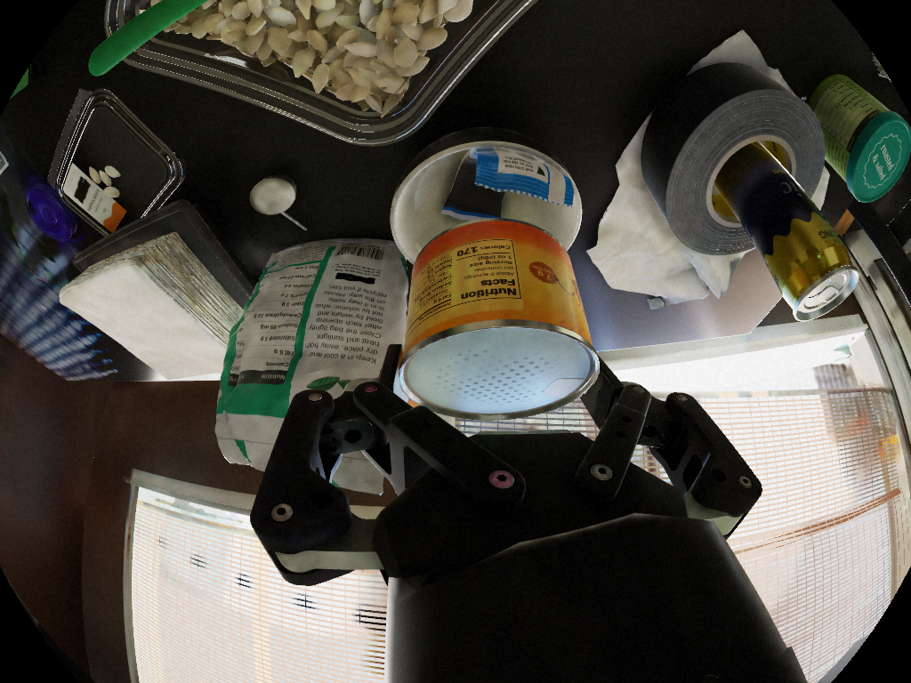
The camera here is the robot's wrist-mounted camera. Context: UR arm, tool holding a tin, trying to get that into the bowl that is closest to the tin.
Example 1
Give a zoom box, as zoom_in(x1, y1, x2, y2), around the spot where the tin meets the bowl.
zoom_in(210, 40, 670, 500)
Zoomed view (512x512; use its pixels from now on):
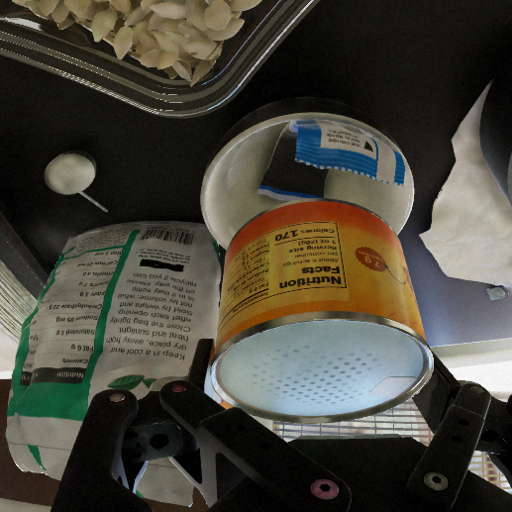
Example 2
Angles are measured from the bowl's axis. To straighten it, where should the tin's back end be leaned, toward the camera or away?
It should be leaned away from the camera.
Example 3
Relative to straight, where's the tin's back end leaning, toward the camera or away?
It's leaning toward the camera.
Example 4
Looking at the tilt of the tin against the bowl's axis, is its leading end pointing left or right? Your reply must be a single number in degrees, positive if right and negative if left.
1
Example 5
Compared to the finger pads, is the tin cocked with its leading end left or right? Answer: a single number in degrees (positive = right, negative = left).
1
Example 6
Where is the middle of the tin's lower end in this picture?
x=314, y=269
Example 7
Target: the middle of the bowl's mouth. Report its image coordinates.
x=309, y=209
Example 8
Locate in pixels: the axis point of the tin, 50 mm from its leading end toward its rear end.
x=321, y=363
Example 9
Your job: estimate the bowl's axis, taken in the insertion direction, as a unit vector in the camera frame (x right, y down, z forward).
[-0.02, -0.87, 0.50]
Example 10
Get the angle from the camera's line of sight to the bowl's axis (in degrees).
42°
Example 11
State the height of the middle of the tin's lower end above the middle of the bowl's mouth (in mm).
42.6 mm
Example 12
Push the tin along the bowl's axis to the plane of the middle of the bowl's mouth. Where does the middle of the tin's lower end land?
x=307, y=209
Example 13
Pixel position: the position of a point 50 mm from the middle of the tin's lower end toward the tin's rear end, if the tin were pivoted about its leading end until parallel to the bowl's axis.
x=323, y=367
